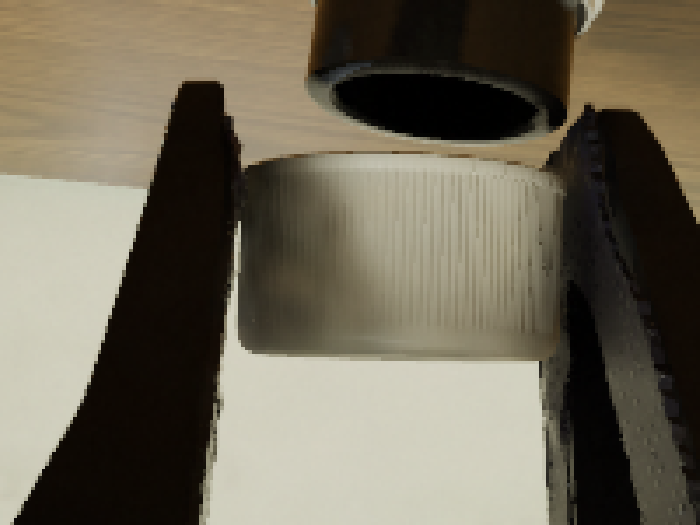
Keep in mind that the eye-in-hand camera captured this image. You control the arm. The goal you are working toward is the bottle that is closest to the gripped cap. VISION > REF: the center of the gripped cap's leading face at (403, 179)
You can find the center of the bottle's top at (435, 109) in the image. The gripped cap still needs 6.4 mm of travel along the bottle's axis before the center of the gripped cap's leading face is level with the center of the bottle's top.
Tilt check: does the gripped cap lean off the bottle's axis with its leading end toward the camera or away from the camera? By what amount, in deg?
5° toward

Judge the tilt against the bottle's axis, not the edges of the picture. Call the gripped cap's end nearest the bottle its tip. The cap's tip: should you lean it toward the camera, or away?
away

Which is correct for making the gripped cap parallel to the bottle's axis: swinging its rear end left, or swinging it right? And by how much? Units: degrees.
5° left

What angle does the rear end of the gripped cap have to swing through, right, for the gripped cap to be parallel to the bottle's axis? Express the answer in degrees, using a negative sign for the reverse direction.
-5

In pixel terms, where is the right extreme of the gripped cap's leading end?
(564, 184)

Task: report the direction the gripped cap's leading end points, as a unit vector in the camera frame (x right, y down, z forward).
[0.02, -0.98, 0.19]

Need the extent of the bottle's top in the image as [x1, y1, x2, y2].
[304, 62, 569, 148]

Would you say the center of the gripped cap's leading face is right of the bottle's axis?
no

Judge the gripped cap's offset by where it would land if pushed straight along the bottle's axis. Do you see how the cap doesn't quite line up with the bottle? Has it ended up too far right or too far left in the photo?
It's ended up too far left.

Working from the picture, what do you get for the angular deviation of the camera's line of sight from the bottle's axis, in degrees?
72

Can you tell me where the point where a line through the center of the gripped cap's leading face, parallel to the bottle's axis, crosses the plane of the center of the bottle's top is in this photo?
(411, 112)

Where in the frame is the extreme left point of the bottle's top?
(303, 94)

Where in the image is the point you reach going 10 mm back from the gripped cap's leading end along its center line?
(400, 288)
